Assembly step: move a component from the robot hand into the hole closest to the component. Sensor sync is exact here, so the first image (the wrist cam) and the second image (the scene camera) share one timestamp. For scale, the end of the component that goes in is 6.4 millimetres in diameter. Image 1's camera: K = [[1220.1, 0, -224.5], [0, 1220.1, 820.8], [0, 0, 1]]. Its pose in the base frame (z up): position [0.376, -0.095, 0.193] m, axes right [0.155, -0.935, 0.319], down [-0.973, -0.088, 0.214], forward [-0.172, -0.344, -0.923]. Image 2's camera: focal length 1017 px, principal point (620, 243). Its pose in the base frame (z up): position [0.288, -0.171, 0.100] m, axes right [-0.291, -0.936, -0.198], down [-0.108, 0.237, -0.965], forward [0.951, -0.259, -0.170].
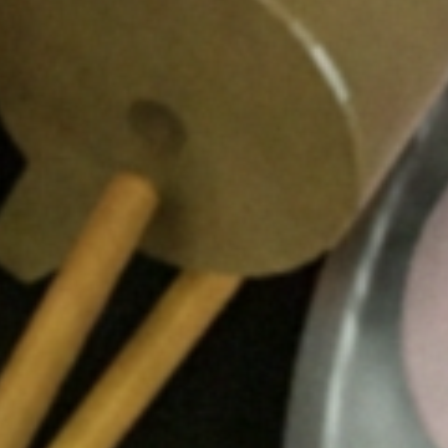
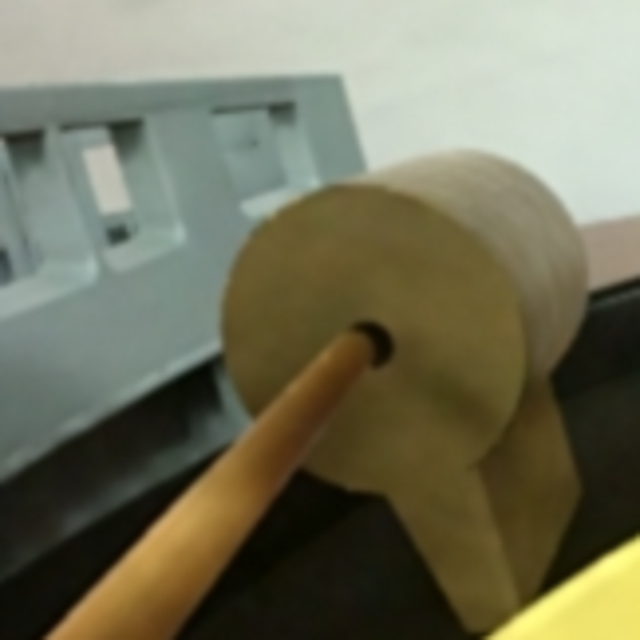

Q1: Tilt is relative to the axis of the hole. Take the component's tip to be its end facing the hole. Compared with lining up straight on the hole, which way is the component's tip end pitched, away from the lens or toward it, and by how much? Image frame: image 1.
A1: Toward the lens, 6°
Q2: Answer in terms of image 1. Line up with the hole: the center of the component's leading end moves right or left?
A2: left
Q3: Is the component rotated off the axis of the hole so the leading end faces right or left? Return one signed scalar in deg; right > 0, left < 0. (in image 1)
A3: -6
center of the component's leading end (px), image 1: (138, 183)
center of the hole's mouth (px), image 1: (157, 126)
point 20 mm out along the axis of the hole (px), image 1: (53, 280)
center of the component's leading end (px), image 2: (356, 348)
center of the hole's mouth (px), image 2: (369, 345)
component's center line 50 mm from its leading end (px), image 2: (193, 542)
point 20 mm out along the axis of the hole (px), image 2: (303, 394)
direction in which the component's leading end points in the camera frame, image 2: [0.03, -0.24, 0.97]
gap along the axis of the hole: 7 mm
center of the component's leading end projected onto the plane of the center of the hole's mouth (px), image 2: (375, 334)
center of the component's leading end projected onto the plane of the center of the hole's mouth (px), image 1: (173, 132)
